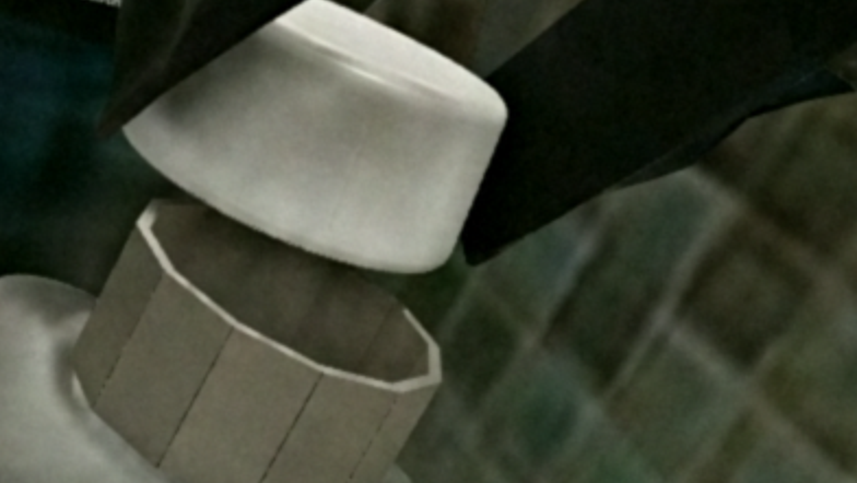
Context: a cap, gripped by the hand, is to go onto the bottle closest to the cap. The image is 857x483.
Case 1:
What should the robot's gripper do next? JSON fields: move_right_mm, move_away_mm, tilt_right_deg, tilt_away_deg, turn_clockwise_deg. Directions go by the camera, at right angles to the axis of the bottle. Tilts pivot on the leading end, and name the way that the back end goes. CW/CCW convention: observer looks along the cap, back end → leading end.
{"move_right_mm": 6.5, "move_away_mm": -16.5, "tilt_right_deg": 4, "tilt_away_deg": -1, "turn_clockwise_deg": 0}
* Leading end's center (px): (281, 189)
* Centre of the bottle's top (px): (293, 288)
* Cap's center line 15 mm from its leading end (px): (332, 75)
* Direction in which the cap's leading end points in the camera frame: [-0.39, 0.89, 0.22]
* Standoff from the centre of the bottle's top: 4.4 mm
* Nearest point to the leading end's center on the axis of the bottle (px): (312, 254)
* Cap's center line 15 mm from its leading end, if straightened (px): (340, 80)
